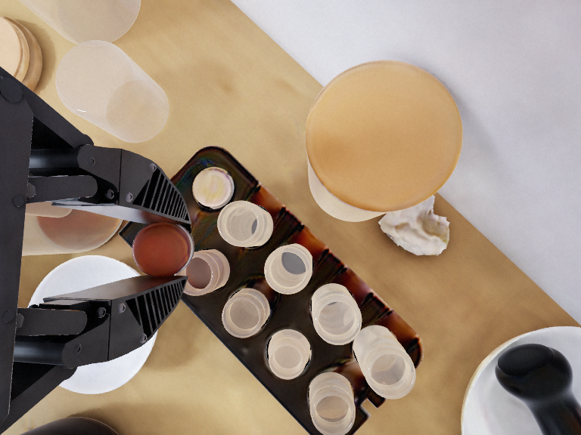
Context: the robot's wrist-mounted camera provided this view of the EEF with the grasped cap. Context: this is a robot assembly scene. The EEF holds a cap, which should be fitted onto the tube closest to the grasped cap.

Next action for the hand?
Tilt the cap's tail end 3° up in the image and 15° away from the camera, pivoting on its leading end. Move the cap 18.0 mm down in the image and 8.0 mm towards the camera. Then push it straight on.
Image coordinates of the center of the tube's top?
(193, 274)
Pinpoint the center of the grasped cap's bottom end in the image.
(166, 248)
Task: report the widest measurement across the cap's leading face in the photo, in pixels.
57
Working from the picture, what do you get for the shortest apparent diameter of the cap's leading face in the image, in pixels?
53
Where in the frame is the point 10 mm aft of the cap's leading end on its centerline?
(163, 249)
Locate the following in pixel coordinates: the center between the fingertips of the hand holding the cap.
(167, 249)
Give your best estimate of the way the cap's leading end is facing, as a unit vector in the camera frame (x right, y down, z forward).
[-0.20, 0.06, 0.98]
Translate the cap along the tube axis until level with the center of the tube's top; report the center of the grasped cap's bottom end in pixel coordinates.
(177, 247)
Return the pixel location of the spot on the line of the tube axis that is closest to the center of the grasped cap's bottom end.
(184, 277)
